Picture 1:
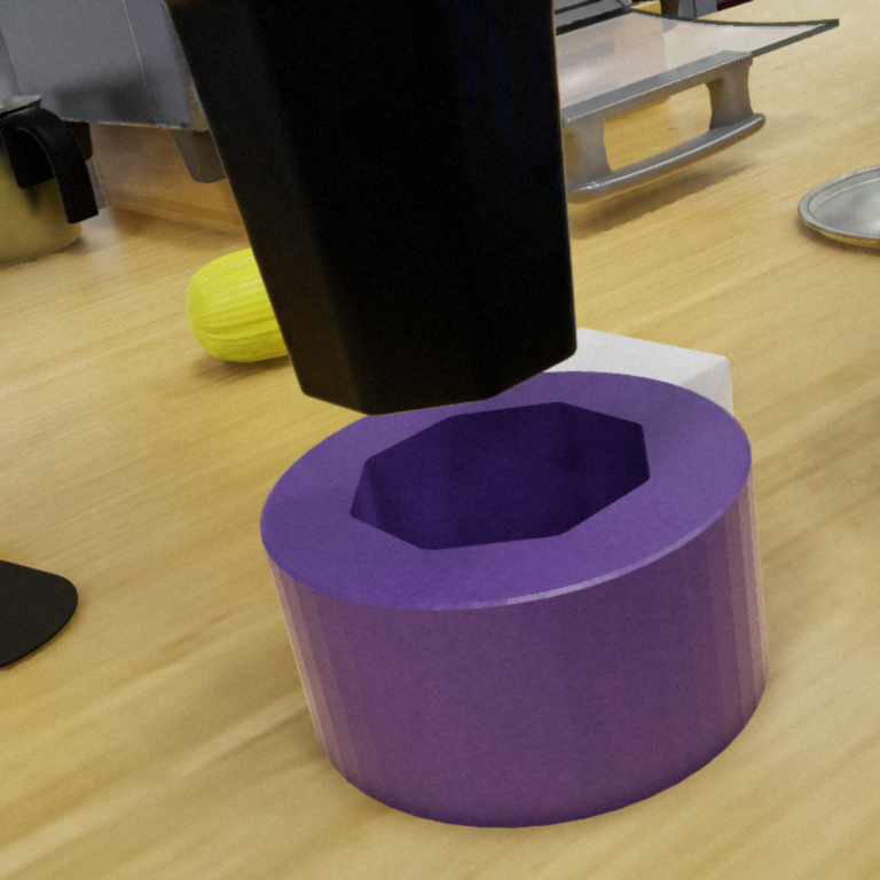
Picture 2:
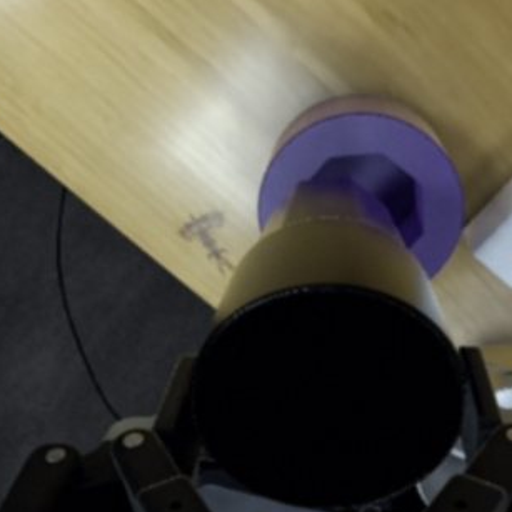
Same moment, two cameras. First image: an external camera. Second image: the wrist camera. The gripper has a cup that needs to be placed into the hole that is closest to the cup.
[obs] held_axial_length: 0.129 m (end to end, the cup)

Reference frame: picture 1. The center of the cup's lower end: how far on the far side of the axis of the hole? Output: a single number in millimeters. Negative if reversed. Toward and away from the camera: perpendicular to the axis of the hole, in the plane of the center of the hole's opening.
-14
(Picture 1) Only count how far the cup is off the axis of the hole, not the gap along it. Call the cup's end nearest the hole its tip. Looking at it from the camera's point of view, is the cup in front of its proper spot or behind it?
front
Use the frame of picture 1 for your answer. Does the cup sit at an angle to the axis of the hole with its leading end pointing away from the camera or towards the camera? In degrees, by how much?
Towards, 0.7°
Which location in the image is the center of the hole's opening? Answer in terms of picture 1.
(499,468)
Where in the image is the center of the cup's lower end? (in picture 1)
(442,356)
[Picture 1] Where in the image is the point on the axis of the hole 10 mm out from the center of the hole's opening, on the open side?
(491,425)
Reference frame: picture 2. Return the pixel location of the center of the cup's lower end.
(329,232)
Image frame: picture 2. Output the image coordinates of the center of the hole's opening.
(361,214)
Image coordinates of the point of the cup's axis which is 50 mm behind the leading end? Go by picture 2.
(329,281)
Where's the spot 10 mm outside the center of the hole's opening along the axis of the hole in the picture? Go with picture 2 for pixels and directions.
(361,221)
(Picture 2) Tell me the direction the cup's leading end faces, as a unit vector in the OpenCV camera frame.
[0.04, -0.51, 0.86]
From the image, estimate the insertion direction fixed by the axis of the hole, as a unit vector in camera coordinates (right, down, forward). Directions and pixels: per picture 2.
[0.06, -0.52, 0.85]
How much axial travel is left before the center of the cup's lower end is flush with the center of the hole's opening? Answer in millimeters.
32 mm
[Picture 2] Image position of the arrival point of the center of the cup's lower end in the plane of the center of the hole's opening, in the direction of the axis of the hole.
(330,207)
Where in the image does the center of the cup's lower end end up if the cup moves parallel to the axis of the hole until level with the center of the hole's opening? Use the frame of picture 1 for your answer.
(471,505)
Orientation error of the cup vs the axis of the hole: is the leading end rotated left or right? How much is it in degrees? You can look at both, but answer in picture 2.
Left, 0.6°
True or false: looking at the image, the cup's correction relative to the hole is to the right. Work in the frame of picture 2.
True
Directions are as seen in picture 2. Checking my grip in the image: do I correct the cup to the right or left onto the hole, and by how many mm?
Right, 15 mm
